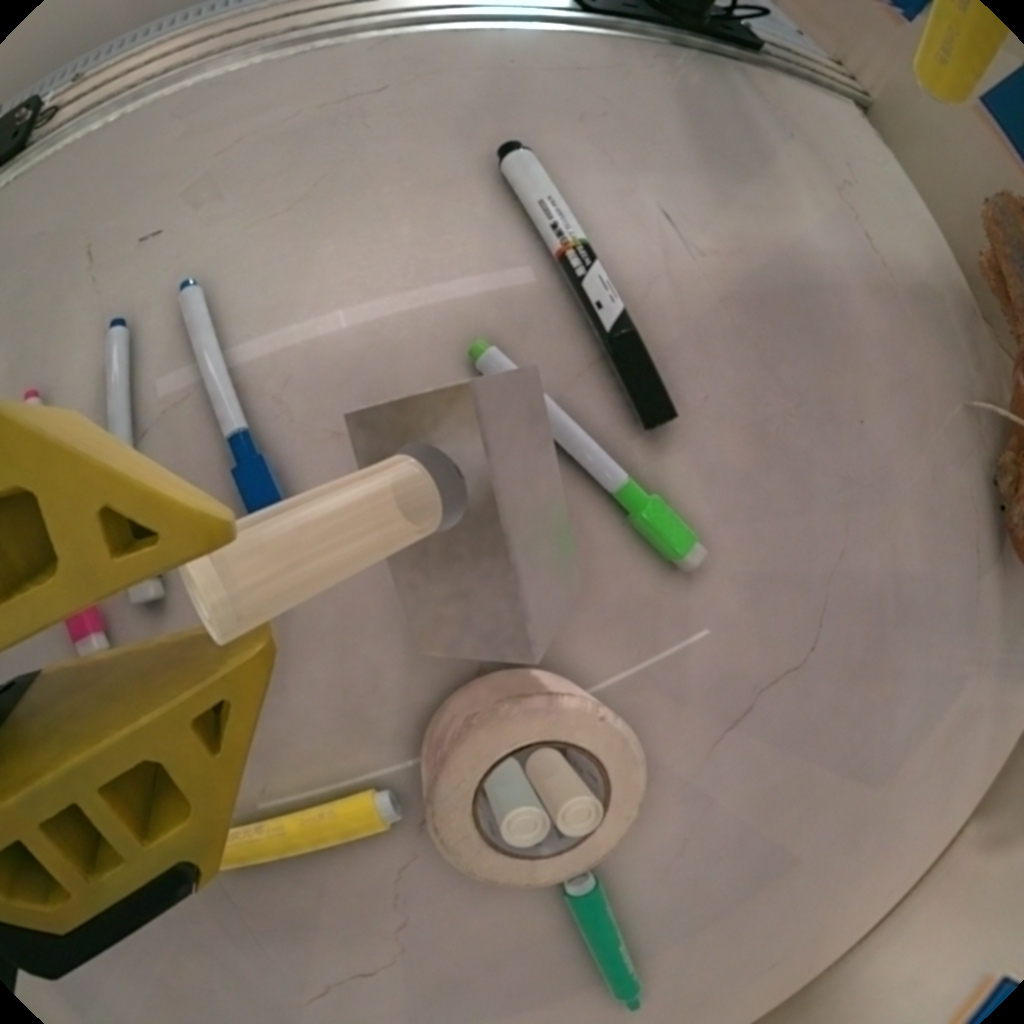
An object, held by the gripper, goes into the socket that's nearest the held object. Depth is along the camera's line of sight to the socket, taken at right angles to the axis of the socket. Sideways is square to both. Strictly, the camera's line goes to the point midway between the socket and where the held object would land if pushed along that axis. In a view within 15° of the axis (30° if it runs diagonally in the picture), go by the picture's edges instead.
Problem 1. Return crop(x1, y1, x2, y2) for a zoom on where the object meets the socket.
crop(100, 330, 530, 760)
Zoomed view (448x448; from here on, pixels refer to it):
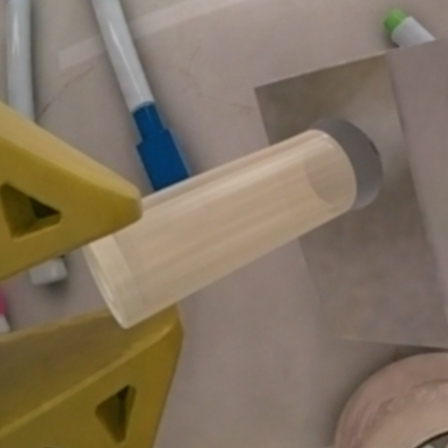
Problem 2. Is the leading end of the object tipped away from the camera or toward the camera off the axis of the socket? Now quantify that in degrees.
Toward, 15°
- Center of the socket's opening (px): [339, 165]
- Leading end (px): [325, 172]
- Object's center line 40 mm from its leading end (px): [105, 276]
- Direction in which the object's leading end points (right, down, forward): [0.62, -0.36, 0.70]
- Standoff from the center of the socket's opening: 4.0 mm
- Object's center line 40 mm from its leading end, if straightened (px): [137, 288]
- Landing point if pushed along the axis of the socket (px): [338, 165]
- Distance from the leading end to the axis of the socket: 0.2 mm
